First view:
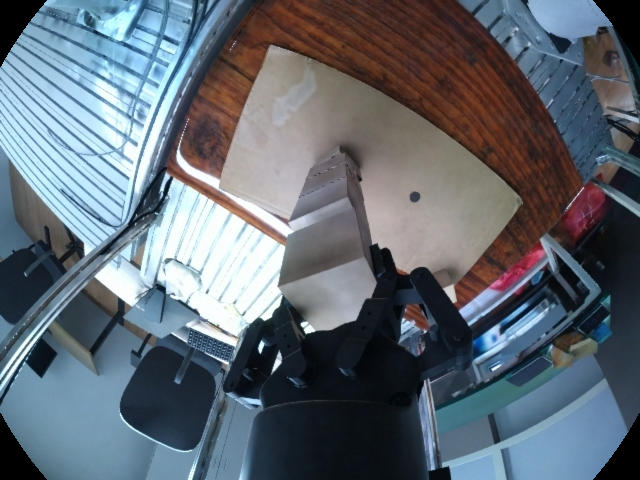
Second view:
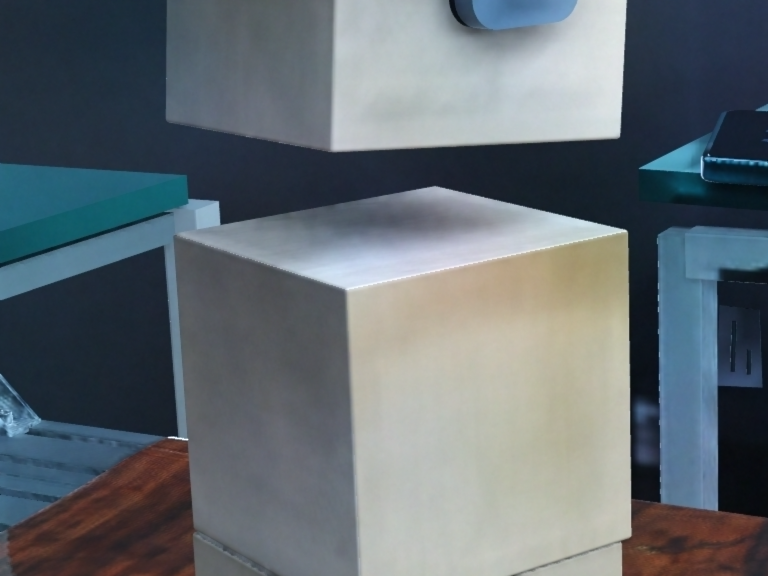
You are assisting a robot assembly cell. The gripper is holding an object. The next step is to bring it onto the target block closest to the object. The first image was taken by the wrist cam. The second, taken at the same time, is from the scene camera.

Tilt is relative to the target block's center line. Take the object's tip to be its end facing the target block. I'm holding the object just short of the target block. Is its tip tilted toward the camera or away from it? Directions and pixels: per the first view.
Toward the camera.
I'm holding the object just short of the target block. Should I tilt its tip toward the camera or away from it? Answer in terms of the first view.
Away from the camera.
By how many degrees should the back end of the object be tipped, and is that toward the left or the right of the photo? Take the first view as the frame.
4°, toward the left.
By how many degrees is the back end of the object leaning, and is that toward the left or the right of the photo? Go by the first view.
4°, toward the right.
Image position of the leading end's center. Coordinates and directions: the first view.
[335, 248]
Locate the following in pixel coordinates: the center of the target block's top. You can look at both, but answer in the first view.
[331, 237]
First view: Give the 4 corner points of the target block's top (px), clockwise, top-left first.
[287, 222], [348, 196], [374, 252], [318, 272]
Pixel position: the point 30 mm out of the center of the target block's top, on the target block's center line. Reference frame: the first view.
[330, 256]
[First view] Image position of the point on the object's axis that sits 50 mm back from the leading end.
[338, 292]
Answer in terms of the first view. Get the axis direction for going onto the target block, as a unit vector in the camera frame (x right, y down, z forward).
[0.08, -0.52, 0.85]
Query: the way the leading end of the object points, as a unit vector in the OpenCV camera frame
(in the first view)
[0.01, -0.58, 0.81]
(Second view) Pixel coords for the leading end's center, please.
[387, 130]
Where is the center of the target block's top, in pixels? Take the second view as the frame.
[395, 231]
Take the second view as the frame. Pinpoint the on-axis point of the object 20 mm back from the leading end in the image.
[389, 19]
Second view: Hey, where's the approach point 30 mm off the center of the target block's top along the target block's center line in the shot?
[388, 67]
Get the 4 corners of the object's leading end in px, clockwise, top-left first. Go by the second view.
[164, 122], [432, 112], [621, 139], [331, 152]
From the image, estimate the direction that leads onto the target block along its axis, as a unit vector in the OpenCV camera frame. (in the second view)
[0.04, 0.97, 0.24]
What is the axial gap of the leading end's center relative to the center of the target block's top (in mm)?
18.0 mm
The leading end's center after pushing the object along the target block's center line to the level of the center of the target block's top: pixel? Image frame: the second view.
[392, 227]
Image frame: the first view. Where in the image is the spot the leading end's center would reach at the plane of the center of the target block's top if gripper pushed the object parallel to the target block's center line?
[336, 237]
